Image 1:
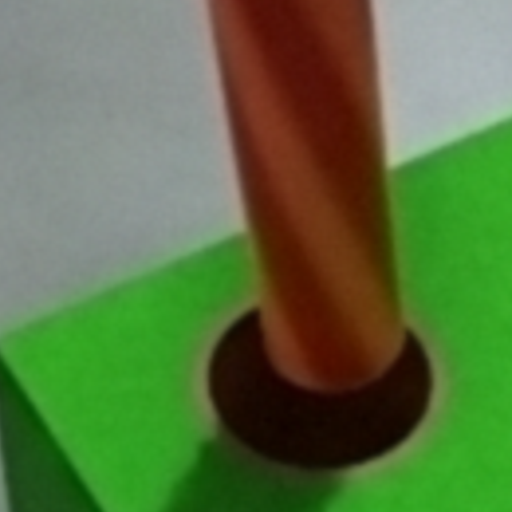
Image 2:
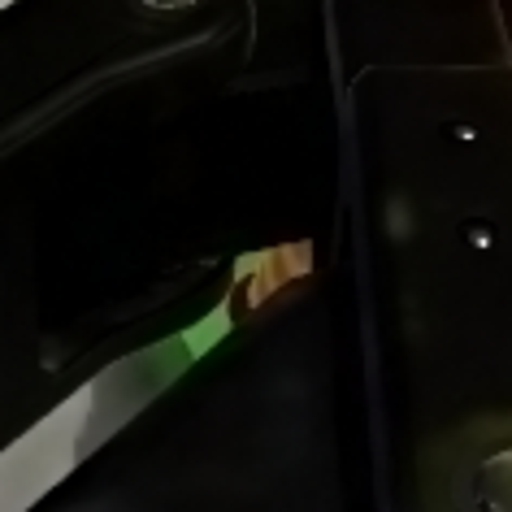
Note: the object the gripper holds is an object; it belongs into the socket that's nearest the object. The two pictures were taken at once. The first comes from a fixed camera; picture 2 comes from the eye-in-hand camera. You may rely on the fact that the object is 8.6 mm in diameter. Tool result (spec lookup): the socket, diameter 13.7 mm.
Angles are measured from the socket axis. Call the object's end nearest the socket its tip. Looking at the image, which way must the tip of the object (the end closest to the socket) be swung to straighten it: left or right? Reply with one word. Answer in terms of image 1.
left

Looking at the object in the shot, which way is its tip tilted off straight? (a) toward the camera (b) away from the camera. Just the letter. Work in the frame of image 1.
a

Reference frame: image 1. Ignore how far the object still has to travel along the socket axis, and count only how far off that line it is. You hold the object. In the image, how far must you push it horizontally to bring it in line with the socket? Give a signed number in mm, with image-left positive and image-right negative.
+0.8 mm

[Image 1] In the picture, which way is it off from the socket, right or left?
right

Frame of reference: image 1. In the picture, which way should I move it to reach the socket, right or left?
left

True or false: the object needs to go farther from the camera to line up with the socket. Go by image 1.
False
